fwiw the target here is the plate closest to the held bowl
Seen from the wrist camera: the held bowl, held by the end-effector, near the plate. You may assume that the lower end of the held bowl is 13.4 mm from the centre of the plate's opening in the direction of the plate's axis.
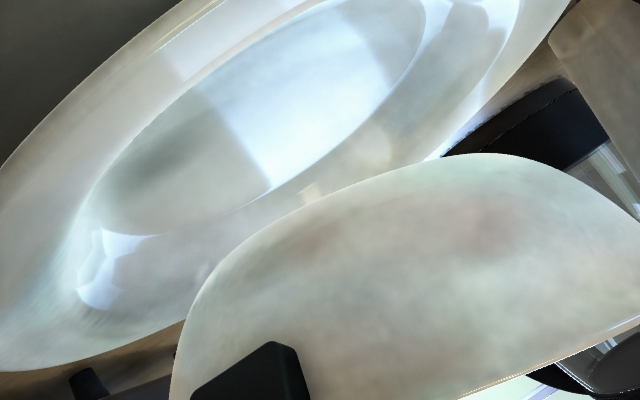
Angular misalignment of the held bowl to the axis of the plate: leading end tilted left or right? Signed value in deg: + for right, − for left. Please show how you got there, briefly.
Leading end at [356, 210]
30 mm back along its center line: [397, 311]
If it were straight, that would be at [419, 299]
The difference has a component of 24.4 px left
At about 3.68 px/mm, that's 24.4 / 3.68 = 6.6 mm
Its back end leans asin(6.6 / 30) = 13° that way, so its leading end points right
Answer: 13

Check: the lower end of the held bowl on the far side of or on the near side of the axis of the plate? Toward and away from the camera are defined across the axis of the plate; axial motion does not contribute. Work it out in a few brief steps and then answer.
Leading end at [356, 210], plate at [325, 157]
Gap along the axis ≈ 13.4 mm
Pushed straight in, it lands at [330, 172]
Its miss has a component of 15.4 px to the far side
Scale that way ≈ 0.91 px/mm
Offset = 15.4 / 0.91 = 16.9 mm
Answer: far side
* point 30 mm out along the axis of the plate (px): [392, 253]
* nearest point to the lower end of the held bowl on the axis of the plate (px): [355, 199]
